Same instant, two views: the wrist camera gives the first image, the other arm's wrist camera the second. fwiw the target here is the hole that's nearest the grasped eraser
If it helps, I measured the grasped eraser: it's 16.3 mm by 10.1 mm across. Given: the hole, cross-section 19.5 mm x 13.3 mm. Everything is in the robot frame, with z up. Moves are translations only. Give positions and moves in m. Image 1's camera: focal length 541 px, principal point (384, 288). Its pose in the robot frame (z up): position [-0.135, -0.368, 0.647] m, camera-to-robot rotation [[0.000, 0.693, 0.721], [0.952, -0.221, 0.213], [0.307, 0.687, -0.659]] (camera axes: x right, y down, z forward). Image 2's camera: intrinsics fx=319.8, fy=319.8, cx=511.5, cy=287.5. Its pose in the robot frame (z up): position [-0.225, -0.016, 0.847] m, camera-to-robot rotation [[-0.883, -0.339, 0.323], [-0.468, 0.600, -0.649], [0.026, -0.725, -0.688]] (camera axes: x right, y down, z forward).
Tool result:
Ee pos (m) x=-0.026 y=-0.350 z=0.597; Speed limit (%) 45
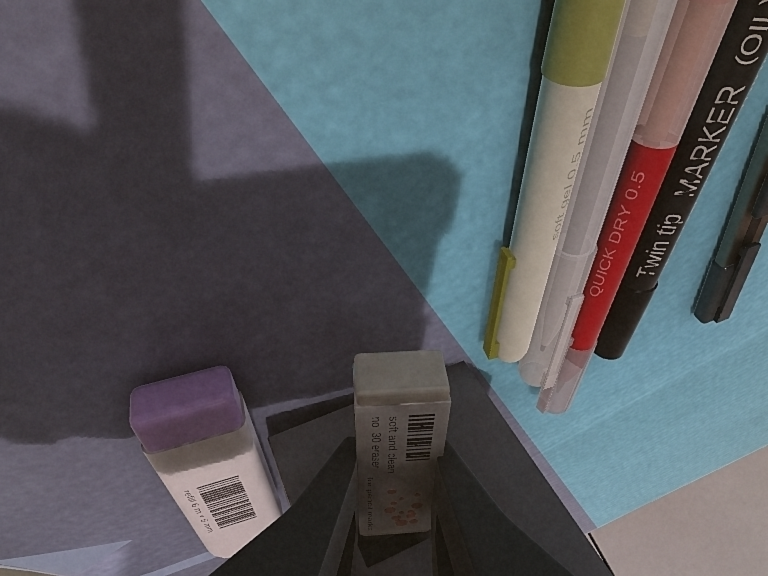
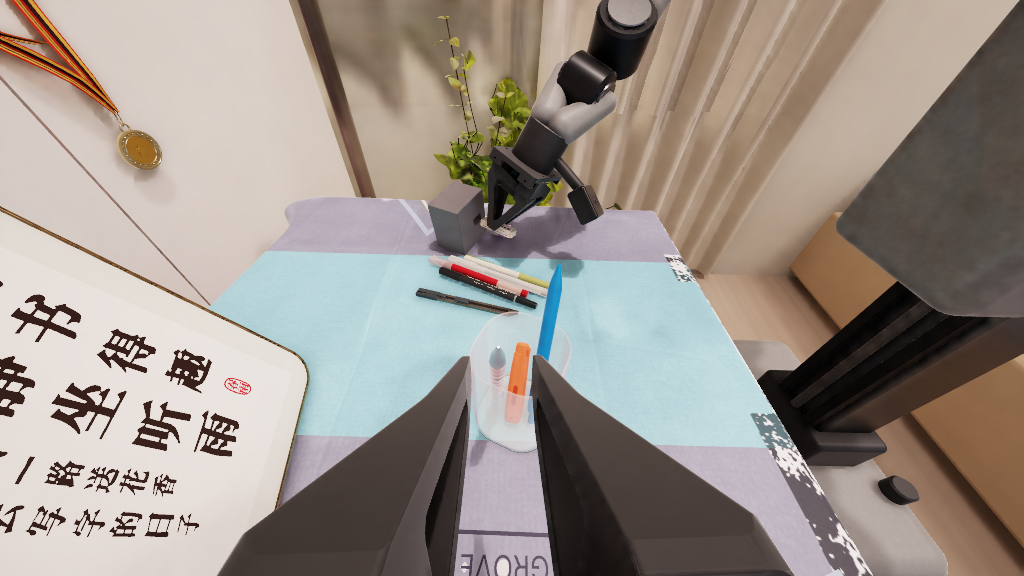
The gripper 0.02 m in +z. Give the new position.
x=-0.026 y=-0.350 z=0.617
